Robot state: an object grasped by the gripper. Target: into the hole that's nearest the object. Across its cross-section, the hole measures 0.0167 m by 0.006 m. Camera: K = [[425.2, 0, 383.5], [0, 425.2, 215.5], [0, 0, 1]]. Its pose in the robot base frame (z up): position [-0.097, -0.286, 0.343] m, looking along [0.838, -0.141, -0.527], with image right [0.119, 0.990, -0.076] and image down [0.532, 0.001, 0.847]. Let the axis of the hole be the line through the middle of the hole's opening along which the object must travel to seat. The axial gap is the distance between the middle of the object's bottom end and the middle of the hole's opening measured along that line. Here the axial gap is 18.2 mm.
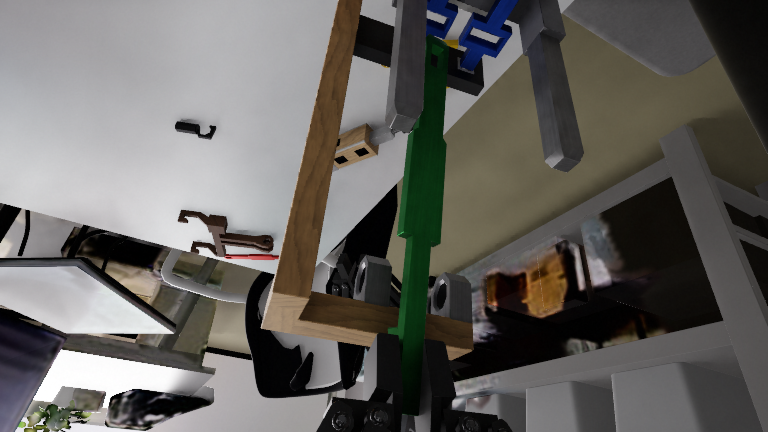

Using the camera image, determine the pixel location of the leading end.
(436,38)
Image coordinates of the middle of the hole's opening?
(430,19)
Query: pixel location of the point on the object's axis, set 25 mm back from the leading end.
(432,79)
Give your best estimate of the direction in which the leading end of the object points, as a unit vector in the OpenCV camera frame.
[0.11, -0.90, 0.43]
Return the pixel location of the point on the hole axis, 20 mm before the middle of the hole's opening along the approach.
(430,45)
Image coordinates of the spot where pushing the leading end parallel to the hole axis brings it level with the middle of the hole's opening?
(436,15)
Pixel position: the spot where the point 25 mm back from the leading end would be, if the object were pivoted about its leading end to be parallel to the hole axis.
(435,74)
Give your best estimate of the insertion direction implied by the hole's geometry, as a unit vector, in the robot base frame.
[0.00, 0.00, -1.00]
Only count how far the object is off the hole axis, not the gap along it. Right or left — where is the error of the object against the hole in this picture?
Right
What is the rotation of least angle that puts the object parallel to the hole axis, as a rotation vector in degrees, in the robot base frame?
[-3, -6, 0]
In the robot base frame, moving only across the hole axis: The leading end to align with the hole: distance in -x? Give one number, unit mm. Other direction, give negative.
-1.7
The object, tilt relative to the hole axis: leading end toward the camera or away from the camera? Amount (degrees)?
6° toward
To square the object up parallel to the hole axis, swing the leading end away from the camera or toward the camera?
away
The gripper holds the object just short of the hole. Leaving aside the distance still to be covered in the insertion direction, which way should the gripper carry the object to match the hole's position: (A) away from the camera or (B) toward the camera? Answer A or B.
A
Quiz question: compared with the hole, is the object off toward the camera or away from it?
Toward it
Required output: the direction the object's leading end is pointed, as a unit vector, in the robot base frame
[-0.11, 0.05, -0.99]
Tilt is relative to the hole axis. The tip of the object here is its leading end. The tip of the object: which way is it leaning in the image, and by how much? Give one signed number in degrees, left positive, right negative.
-3°
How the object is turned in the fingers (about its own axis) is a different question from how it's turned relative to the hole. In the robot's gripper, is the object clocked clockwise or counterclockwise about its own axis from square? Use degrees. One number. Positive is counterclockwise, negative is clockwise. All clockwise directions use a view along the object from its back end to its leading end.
-9
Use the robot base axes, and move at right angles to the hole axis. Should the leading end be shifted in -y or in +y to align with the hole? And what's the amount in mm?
2.8 mm -y
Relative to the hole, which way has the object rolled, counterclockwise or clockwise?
clockwise
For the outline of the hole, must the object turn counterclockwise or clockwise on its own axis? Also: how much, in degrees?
10° counterclockwise
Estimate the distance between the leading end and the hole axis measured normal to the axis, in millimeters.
3.3
